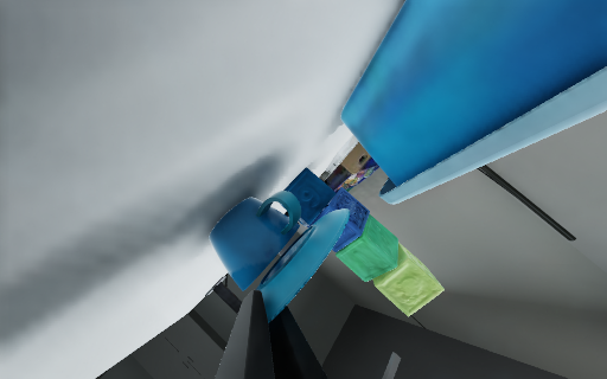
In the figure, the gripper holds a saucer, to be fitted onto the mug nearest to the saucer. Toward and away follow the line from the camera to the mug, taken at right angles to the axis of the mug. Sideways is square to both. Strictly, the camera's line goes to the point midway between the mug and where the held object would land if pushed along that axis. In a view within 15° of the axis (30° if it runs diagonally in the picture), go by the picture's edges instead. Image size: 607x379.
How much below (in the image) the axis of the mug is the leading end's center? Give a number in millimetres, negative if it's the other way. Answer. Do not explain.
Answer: -7.9
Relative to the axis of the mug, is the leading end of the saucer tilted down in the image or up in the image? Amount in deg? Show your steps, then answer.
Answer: Leading end at [287, 253]
10 mm back along its center line: [298, 263]
If it were straight, that would be at [298, 263]
The difference has a component of 0.4 px down in the image
At about 1.57 px/mm, that's 0.4 / 1.57 = 0.3 mm
Its back end leans asin(0.3 / 10) = 2° that way, so its leading end points up in the image
Answer: 2° up
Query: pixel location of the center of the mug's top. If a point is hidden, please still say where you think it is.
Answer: [273, 256]
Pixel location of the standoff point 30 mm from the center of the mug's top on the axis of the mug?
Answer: [304, 285]
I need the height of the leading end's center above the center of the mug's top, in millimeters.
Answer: 5.2
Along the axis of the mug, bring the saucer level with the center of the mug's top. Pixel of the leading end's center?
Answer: [281, 247]
